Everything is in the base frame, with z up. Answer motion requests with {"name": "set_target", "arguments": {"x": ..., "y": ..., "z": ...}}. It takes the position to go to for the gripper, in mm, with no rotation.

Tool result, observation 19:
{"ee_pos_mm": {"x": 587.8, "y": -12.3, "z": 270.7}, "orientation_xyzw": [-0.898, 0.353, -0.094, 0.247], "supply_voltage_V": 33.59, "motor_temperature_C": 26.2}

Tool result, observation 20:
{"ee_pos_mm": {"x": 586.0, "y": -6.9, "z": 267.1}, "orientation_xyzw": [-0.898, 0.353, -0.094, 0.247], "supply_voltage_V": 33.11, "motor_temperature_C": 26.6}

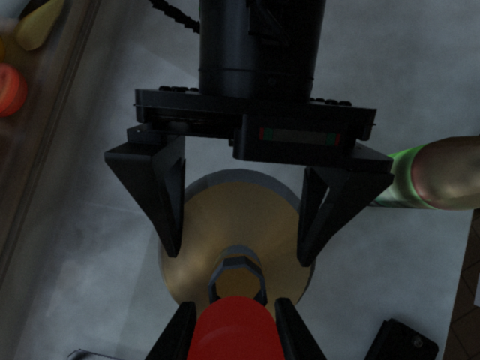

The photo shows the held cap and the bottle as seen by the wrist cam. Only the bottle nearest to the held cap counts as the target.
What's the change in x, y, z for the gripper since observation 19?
{"x": -1.8, "y": 5.4, "z": -3.6}
